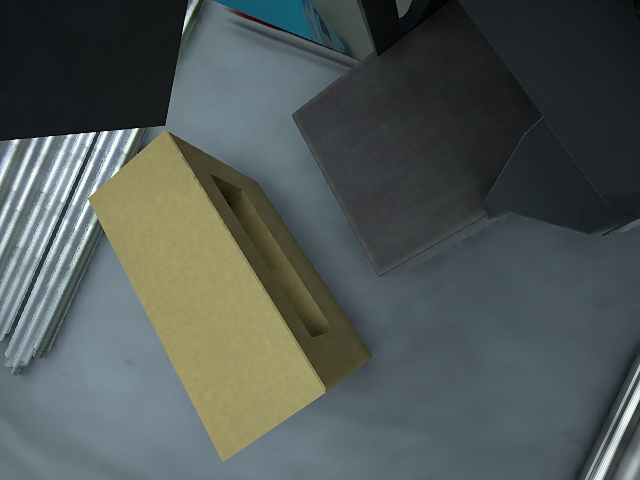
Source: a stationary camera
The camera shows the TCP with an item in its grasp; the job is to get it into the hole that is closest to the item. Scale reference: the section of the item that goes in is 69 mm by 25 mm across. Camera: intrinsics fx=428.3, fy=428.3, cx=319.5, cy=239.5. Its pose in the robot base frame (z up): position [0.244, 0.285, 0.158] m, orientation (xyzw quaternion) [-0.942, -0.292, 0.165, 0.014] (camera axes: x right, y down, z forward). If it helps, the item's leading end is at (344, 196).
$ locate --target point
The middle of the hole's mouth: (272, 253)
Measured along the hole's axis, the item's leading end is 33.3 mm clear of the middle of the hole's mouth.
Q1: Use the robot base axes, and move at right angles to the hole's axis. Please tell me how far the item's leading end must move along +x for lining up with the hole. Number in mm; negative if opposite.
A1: 3.0

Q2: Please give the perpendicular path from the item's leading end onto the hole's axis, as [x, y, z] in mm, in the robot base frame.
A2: [3.0, -1.1, 8.3]

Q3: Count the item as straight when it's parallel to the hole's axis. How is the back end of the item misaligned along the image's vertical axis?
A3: Tilted down

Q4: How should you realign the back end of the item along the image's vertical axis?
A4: Tilt it up

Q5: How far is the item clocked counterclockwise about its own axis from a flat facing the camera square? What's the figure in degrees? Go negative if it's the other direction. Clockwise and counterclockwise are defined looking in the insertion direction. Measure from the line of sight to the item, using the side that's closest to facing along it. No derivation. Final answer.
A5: -20

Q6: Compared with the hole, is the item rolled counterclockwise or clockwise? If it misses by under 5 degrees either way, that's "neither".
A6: neither

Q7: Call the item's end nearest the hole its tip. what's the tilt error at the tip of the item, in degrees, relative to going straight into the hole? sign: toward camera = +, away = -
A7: -9°

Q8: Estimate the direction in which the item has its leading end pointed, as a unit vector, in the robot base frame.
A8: [-0.45, -0.89, -0.13]

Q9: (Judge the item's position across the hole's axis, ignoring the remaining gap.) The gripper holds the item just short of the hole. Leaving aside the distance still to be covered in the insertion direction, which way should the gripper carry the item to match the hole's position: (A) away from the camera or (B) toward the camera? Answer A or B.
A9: B

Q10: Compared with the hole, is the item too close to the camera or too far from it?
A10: Too far
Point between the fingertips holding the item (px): (445, 129)
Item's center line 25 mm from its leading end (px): (401, 159)
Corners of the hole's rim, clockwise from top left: (208, 172), (242, 189), (333, 331), (311, 337)
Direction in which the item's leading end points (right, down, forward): [-0.80, 0.51, 0.33]
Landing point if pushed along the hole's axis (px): (276, 248)
